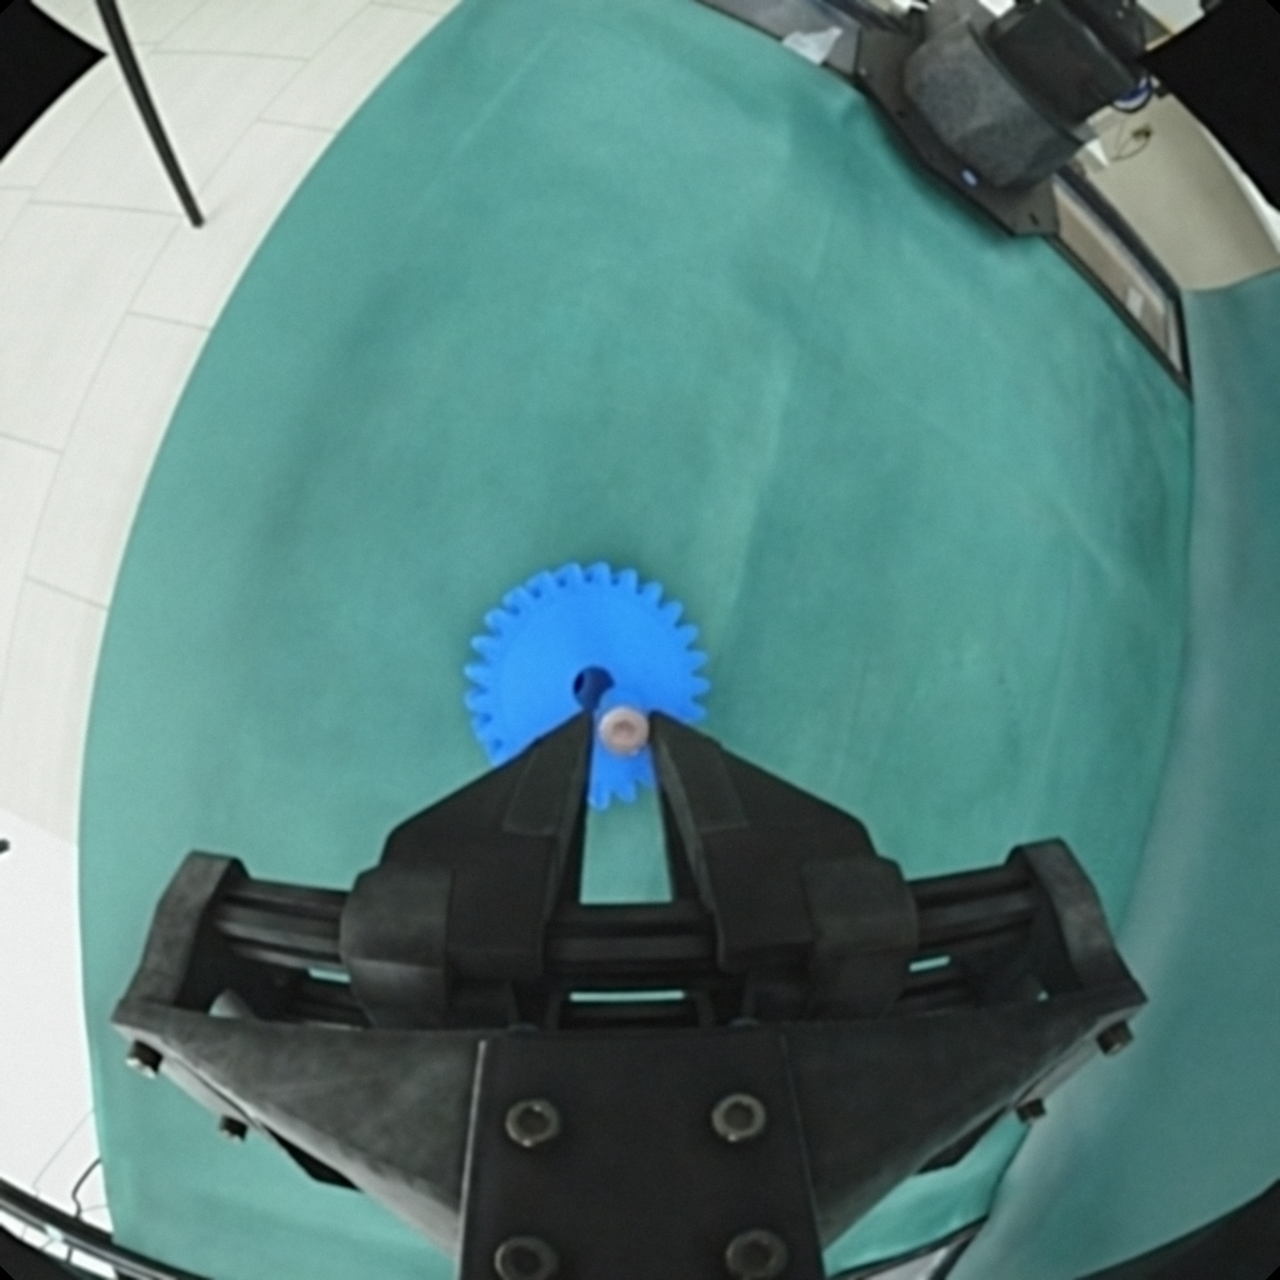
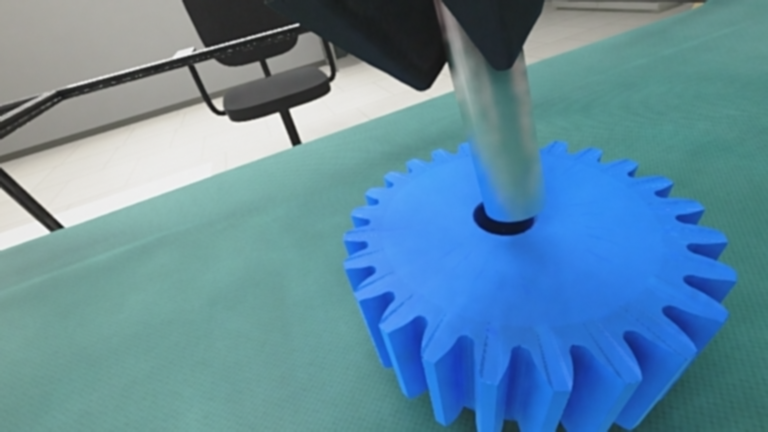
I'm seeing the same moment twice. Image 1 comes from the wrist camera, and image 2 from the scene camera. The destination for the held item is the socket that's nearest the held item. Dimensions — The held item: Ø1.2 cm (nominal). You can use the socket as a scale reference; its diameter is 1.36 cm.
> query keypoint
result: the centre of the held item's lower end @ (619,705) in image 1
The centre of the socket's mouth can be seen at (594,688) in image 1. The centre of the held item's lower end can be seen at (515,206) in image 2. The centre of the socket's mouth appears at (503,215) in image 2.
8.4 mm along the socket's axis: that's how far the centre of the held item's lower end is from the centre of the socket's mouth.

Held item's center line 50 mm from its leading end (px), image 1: (624,731)
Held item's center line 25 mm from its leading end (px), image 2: (490,86)
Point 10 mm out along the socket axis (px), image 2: (505,180)
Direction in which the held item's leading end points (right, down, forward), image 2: [0.35, 0.83, 0.43]
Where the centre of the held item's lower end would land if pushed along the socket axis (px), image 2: (512,236)
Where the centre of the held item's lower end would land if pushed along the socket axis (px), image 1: (611,702)
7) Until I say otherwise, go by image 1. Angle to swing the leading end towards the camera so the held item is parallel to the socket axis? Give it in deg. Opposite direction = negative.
13.6
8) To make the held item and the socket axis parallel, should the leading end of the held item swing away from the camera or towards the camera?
Towards
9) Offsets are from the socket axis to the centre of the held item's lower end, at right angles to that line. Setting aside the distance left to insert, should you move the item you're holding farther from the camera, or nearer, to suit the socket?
Nearer
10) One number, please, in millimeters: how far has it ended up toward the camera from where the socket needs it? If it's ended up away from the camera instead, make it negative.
-7.1 mm
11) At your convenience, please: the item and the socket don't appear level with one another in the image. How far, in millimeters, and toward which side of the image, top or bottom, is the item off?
Toward the bottom, 2.8 mm
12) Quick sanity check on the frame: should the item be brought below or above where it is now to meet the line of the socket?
Above
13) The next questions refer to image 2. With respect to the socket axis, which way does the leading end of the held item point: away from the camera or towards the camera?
Towards
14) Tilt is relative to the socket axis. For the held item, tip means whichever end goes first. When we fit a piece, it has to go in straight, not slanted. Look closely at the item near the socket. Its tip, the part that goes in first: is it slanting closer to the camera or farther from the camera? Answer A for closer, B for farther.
A
